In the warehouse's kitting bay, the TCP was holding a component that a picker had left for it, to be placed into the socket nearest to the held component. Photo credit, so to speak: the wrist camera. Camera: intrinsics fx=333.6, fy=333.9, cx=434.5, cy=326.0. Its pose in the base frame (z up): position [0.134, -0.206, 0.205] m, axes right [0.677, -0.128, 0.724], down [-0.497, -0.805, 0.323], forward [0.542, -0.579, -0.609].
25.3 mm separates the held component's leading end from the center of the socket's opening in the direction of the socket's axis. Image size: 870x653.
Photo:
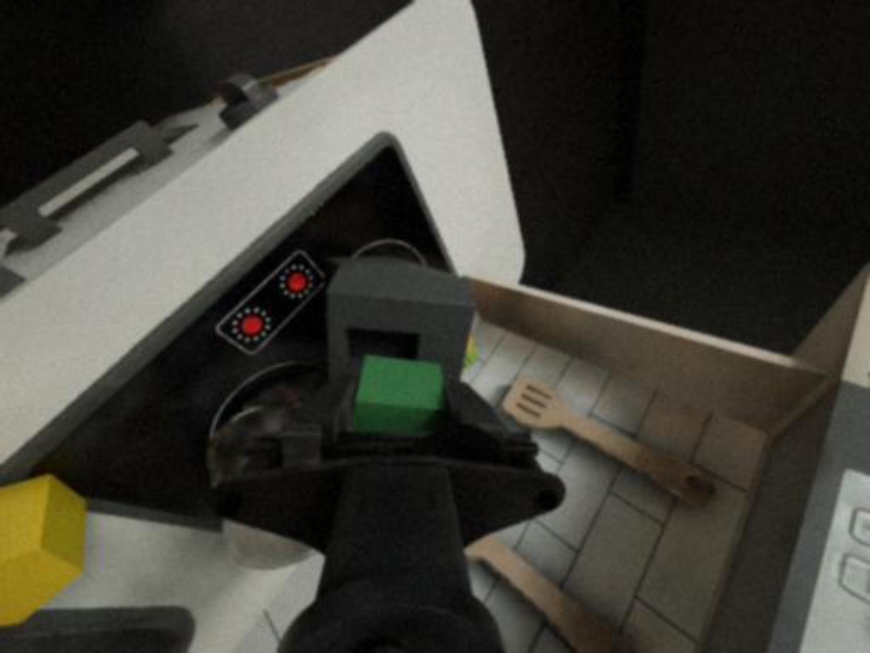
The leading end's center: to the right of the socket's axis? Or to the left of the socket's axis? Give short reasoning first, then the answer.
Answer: Leading end at (399, 381), socket at (381, 353)
Gap along the axis ≈ 25.3 mm
Pushed straight in, it lands at (400, 353)
Its miss has a component of 19.1 px right
Scale that way ≈ 1.74 px/mm
Offset = 19.1 / 1.74 = 11.0 mm
=> right

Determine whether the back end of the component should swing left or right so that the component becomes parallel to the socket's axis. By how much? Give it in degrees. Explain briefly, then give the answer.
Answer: Leading end at (399, 381)
30 mm back along its center line: (398, 420)
If it were straight, that would be at (397, 425)
The difference has a component of 0.2 px right
At about 2.32 px/mm, that's 0.2 / 2.32 = 0.1 mm
Its back end leans asin(0.1 / 30) = 0° that way
=> 0°

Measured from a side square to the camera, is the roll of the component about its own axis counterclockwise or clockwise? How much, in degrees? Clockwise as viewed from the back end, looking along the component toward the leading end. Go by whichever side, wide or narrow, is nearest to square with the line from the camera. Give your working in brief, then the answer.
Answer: Across its leading end, its midline runs from (362, 377) to (435, 385)
Square to the camera, that would run from (362, 381) to (435, 381)
So it's rolled about 7° clockwise
=> 7° clockwise

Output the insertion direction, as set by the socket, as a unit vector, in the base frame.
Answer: [0.67, -0.10, -0.74]

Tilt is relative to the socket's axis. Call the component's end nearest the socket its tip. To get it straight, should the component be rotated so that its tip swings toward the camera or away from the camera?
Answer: Toward the camera

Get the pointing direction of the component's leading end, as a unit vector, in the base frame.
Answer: [0.64, -0.19, -0.74]

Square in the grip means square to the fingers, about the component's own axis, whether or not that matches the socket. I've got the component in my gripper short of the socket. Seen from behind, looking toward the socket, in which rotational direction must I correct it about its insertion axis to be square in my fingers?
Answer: Counter-clockwise

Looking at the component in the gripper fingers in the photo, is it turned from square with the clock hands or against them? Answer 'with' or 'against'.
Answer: with

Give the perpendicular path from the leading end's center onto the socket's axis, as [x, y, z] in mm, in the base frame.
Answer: [-7.9, 1.9, -7.4]

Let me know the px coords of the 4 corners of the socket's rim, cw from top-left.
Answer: (344, 327), (420, 333), (414, 377), (344, 372)

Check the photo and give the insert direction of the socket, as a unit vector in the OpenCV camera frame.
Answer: [-0.07, -0.49, 0.87]

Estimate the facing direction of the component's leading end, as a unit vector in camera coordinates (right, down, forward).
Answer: [-0.08, -0.41, 0.91]

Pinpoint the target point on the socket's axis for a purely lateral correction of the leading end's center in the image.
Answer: (377, 381)
